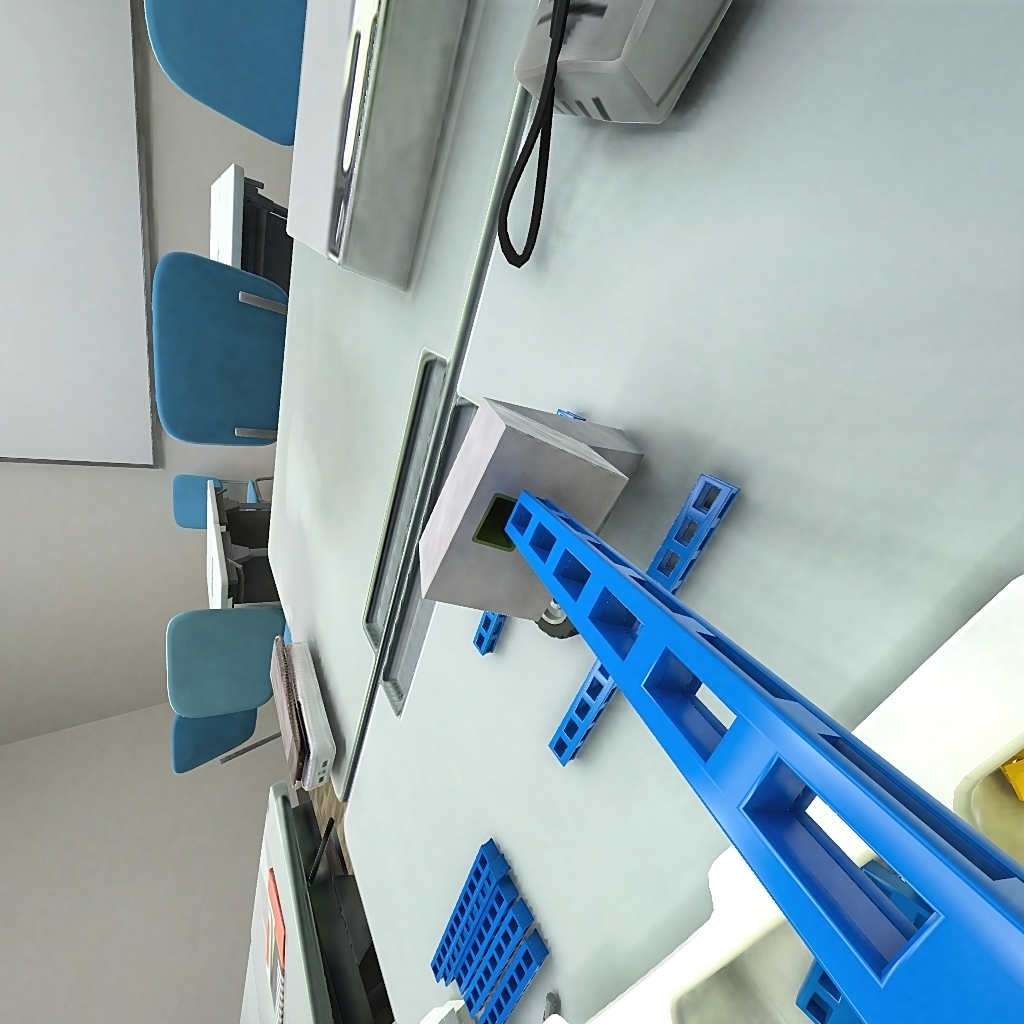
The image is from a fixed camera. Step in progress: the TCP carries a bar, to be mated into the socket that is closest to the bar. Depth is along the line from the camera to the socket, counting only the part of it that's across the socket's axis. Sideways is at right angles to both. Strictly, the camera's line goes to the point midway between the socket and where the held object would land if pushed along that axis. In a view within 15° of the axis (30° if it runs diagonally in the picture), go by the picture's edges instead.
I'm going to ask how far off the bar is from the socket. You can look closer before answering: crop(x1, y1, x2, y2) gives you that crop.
crop(430, 410, 650, 630)
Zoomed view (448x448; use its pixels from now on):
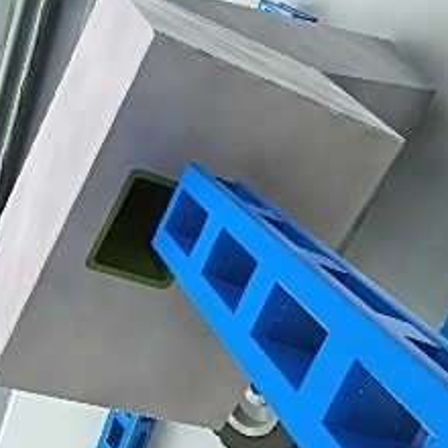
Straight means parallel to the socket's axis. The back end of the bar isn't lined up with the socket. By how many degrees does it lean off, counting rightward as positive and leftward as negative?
+6°
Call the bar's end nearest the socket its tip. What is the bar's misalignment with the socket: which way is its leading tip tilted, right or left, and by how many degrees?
Left, 6 degrees
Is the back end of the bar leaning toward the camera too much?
Yes
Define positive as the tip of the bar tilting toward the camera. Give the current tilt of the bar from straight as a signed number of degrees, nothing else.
-8
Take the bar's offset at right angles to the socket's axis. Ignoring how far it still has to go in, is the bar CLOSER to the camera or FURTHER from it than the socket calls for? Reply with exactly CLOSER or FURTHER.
CLOSER
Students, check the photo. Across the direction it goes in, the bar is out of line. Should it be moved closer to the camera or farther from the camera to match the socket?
Farther
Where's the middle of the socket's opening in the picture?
(151, 231)
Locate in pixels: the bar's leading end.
(199, 214)
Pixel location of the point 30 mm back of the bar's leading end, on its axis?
(335, 352)
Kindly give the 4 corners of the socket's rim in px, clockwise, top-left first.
(136, 175), (210, 201), (165, 283), (92, 262)
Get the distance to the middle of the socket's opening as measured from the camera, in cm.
8.7 cm
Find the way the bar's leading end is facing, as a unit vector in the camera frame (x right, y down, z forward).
[-0.28, -0.32, 0.90]
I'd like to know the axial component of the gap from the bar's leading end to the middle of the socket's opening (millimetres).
4.8 mm
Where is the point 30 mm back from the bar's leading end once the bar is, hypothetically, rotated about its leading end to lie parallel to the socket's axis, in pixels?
(313, 413)
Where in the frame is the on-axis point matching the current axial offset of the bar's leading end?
(161, 254)
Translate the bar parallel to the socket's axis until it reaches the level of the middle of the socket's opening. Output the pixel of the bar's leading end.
(187, 193)
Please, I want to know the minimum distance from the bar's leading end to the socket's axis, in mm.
6.1 mm
